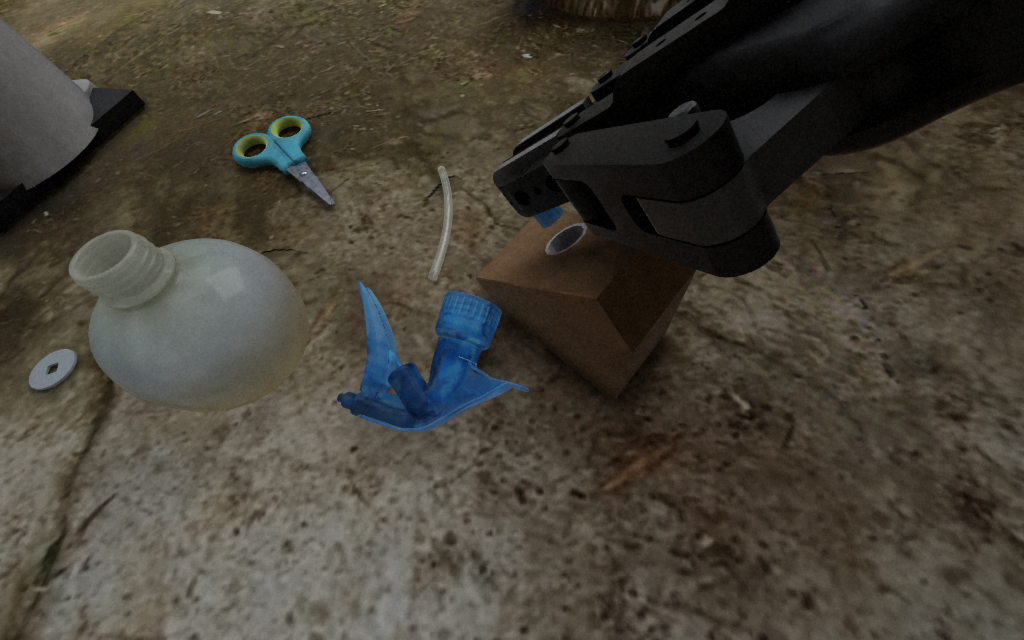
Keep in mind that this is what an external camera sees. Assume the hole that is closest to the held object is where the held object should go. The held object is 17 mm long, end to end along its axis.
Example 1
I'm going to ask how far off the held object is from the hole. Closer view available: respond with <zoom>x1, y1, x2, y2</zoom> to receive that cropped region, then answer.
<zoom>510, 180, 610, 280</zoom>
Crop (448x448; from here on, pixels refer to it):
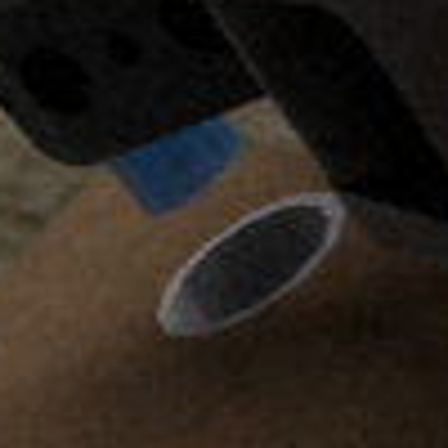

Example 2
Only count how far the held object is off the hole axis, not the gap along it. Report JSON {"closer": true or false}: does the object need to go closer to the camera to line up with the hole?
{"closer": true}

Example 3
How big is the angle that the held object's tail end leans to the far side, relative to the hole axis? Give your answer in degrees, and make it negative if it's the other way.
+5

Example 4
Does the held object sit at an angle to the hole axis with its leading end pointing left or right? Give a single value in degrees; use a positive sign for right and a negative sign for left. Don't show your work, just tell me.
+6

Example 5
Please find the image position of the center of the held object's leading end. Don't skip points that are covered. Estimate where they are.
[194, 176]

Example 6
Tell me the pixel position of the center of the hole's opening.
[248, 263]

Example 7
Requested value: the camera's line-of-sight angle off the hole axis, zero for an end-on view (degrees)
66

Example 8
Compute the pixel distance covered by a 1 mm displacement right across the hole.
10.7

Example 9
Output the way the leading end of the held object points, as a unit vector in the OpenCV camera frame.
[0.66, 0.65, 0.38]

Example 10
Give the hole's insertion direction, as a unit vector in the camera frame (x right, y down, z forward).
[0.57, 0.67, 0.48]

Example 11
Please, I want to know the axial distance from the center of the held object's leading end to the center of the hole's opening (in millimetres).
9.3

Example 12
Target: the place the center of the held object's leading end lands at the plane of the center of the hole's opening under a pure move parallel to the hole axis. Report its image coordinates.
[243, 251]
